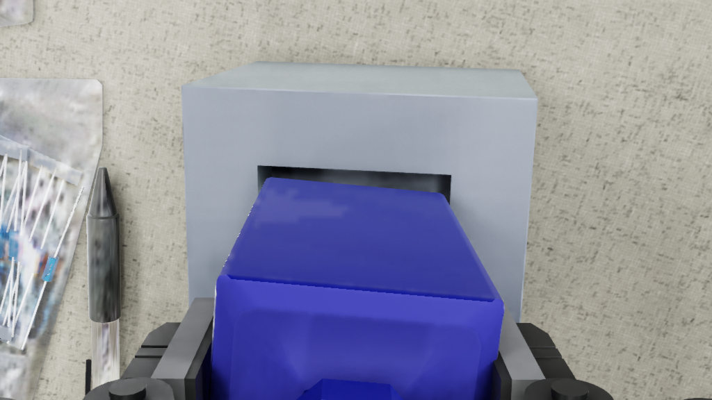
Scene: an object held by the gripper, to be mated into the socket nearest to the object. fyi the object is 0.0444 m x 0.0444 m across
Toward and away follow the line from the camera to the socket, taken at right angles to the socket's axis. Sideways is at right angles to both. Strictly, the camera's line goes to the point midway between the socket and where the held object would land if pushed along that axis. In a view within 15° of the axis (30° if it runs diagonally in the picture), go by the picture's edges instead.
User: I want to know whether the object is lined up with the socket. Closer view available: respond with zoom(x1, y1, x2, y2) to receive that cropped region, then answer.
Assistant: zoom(180, 10, 570, 400)
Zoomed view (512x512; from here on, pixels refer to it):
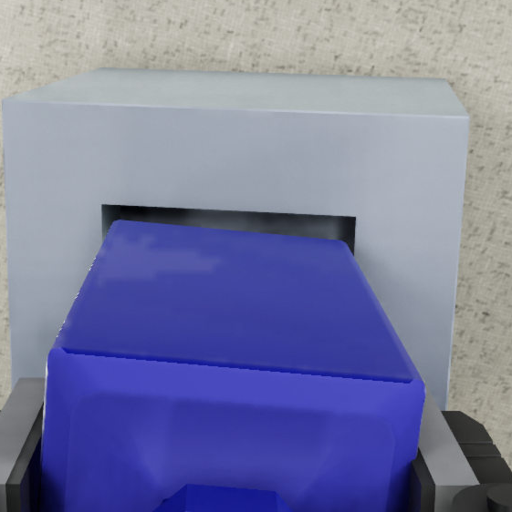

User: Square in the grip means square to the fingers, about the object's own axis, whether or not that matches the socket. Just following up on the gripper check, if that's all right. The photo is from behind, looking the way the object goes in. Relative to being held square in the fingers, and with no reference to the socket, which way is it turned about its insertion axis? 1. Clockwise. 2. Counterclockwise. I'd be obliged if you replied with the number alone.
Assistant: 1

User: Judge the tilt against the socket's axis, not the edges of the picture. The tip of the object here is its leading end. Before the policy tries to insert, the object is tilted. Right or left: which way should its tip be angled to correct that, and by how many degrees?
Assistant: Right, 7 degrees

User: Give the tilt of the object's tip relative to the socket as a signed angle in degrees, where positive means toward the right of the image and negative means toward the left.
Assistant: -7°

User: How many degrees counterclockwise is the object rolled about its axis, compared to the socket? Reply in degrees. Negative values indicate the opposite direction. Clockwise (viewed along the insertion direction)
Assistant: -4

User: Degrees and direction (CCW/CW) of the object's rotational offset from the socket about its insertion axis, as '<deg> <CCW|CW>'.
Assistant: 4 CW

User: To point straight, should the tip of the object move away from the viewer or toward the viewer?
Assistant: toward

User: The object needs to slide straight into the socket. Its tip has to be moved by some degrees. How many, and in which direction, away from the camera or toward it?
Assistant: 5 degrees, toward the camera.
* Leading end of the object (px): [219, 341]
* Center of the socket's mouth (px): [224, 331]
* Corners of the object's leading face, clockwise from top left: [111, 217], [348, 239], [320, 459], [95, 439]
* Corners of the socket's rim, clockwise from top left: [100, 203], [356, 215], [344, 456], [103, 438]
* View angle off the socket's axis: 20°
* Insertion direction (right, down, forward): [0.13, -0.25, 0.96]
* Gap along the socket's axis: 6 mm
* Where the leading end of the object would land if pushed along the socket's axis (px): [223, 331]
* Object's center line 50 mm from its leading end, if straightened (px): [170, 454]
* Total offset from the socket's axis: 0 mm
